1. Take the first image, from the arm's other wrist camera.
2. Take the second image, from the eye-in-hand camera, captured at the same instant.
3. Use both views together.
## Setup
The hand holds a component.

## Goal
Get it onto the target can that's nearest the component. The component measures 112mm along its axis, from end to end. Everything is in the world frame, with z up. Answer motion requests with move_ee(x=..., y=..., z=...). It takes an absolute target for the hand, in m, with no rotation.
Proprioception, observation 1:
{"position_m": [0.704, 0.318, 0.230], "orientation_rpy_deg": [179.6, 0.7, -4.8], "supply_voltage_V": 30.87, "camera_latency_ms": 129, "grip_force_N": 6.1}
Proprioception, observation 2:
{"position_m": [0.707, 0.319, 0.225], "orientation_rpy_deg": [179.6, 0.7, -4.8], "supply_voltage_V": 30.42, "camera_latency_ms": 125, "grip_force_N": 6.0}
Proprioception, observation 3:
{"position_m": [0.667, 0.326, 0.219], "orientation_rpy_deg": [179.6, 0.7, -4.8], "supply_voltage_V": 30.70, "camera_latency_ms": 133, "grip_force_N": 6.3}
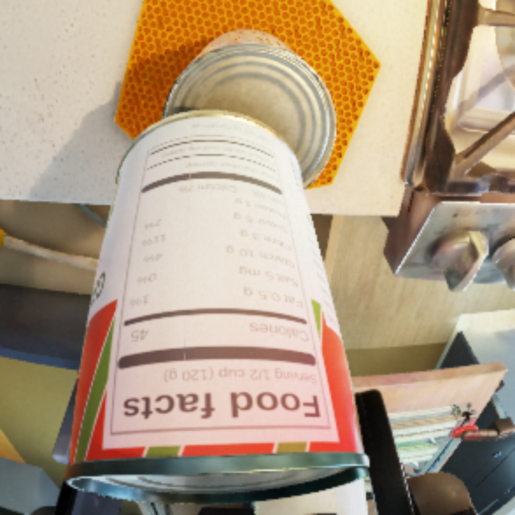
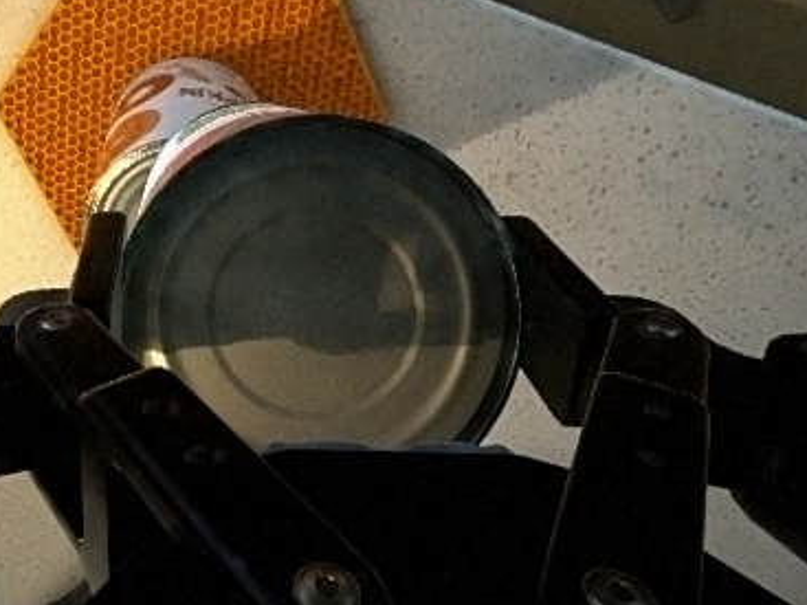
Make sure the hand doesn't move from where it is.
move_ee(x=0.667, y=0.326, z=0.219)
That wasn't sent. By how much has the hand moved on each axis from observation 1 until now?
[-0.037, 0.008, -0.011]
